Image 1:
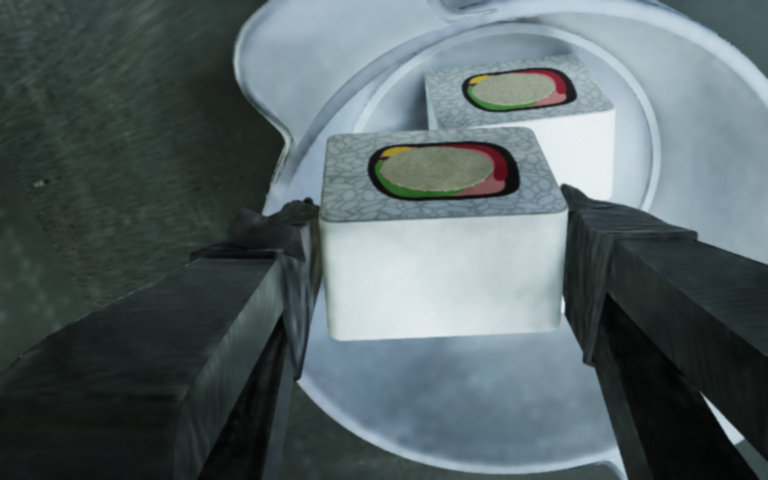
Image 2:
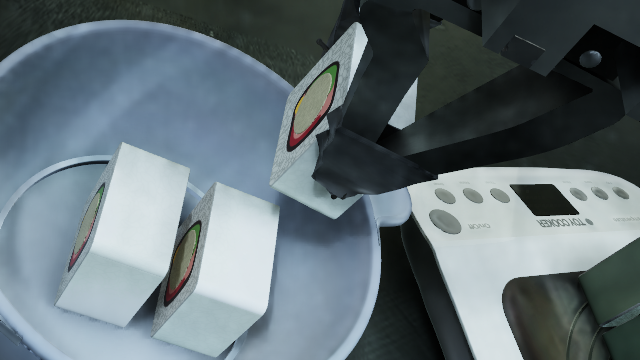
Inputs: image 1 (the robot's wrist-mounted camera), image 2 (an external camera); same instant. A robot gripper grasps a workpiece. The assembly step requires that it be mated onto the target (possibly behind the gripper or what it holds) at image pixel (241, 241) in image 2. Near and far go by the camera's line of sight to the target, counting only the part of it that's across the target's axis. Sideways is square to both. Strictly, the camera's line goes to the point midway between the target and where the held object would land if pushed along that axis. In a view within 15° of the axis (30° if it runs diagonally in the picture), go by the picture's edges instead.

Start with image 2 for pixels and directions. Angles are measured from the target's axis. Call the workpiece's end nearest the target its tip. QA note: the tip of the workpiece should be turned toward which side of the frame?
Right

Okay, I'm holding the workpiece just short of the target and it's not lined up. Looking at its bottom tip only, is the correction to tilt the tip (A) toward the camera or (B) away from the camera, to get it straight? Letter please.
B

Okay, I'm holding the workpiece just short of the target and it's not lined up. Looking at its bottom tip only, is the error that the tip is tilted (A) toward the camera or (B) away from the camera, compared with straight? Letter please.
A

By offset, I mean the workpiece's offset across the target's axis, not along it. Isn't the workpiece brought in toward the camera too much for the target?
No

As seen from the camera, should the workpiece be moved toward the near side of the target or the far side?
near
